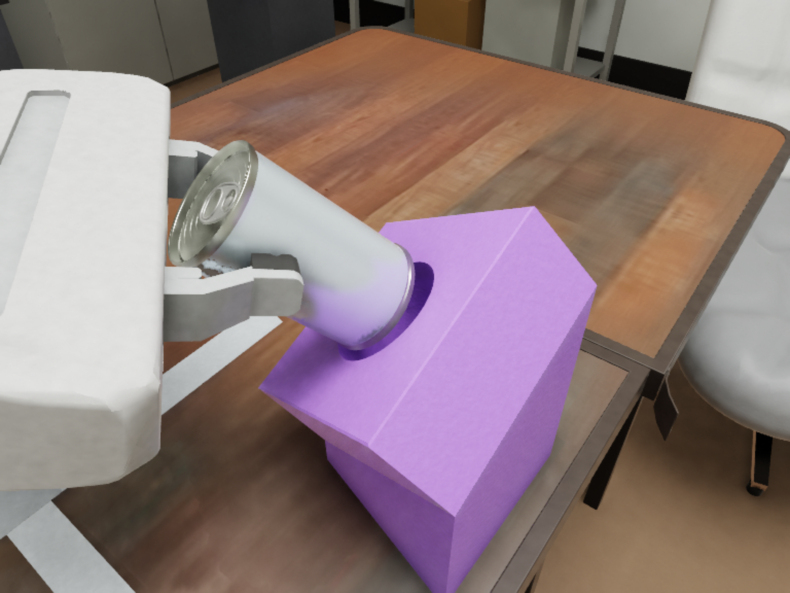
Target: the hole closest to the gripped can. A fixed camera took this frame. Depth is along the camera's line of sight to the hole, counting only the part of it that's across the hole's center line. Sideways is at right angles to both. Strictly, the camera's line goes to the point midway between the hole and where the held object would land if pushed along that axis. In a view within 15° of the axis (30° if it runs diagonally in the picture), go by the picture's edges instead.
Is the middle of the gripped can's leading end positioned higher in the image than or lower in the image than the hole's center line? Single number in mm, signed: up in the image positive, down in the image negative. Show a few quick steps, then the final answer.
Leading end at [372, 296], hole at [384, 309]
Gap along the axis ≈ 7.9 mm
Pushed straight in, it lands at [383, 307]
Its miss has a component of 1.2 px up in the image
Scale that way ≈ 2.15 px/mm
Offset = 1.2 / 2.15 = 0.6 mm
Final answer: +0.6
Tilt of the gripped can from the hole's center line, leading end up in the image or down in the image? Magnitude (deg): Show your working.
Leading end at [372, 296]
50 mm back along its center line: [287, 247]
If it were straight, that would be at [295, 221]
The difference has a component of 23.4 px down in the image
At about 2.38 px/mm, that's 23.4 / 2.38 = 9.8 mm
Its rear end leans asin(9.8 / 50) = 11° that way, so its leading end points up in the image
Final answer: 11° up
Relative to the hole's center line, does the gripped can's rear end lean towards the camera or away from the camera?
towards
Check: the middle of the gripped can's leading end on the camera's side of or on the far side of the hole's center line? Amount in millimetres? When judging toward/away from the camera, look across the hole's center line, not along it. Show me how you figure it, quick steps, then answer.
Leading end at [372, 296], hole at [384, 309]
Gap along the axis ≈ 7.9 mm
Pushed straight in, it lands at [383, 307]
Its miss has a component of 2.3 px away from the camera
Scale that way ≈ 0.9 px/mm
Offset = 2.3 / 0.9 = 2.6 mm
Final answer: 2.6 mm to the far side
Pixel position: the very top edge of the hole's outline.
[428, 263]
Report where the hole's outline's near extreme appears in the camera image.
[405, 329]
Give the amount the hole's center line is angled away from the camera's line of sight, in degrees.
65
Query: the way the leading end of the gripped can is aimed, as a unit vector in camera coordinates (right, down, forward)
[0.68, 0.40, 0.61]
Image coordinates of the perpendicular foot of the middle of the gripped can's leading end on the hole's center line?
[373, 298]
